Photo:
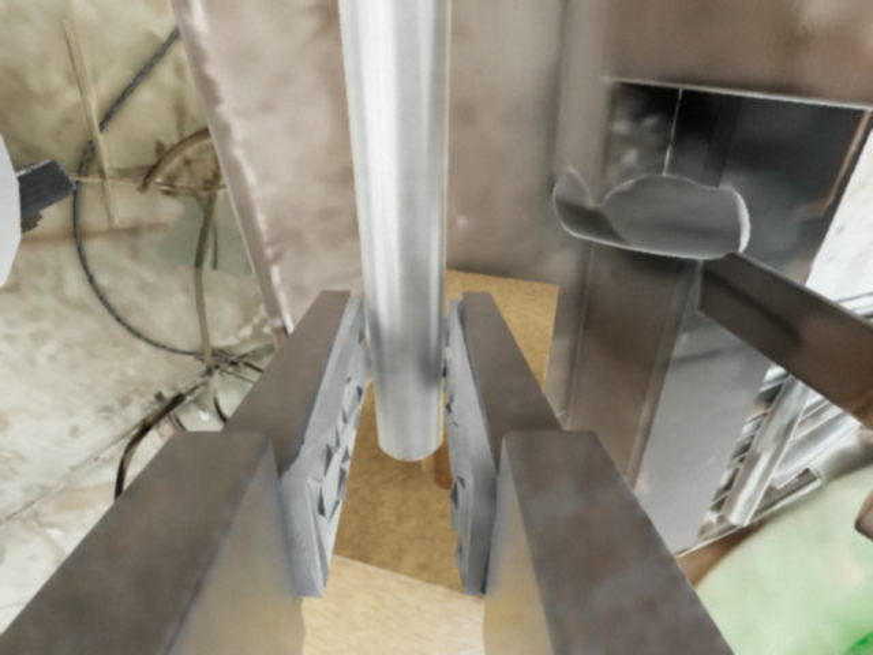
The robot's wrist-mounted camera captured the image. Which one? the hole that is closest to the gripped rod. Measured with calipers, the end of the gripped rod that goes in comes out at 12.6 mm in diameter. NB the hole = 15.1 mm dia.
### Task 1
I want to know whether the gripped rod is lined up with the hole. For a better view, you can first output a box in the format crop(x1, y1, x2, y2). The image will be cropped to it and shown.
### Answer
crop(180, 130, 690, 640)
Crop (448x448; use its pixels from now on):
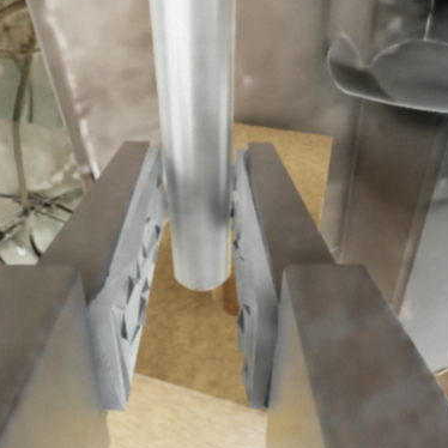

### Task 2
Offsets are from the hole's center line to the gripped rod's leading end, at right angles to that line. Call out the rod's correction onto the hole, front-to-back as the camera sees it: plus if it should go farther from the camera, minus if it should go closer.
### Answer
+5.6 mm

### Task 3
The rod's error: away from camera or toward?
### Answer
Toward the camera.

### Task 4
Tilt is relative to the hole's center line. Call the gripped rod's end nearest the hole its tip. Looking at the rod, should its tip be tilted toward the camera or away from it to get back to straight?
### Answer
away

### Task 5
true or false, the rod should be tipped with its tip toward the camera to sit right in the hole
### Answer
false

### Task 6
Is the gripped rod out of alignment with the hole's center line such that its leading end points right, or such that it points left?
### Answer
right

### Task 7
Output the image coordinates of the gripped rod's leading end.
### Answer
(202, 278)

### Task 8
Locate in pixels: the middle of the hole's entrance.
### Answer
(245, 289)

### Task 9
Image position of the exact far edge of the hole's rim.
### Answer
(244, 265)

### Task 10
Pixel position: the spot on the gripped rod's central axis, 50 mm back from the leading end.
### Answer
(193, 10)

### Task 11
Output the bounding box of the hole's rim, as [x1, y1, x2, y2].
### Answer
[211, 265, 279, 318]

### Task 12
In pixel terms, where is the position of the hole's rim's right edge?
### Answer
(279, 290)

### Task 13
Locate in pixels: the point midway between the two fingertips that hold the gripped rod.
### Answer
(198, 183)

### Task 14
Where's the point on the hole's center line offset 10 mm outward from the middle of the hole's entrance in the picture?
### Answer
(247, 256)

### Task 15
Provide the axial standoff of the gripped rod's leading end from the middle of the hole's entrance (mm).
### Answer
9.1 mm

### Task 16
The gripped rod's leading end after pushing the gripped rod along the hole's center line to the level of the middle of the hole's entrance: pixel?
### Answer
(203, 308)

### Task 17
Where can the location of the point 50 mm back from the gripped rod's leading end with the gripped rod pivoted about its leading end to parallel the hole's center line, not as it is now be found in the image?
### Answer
(198, 16)
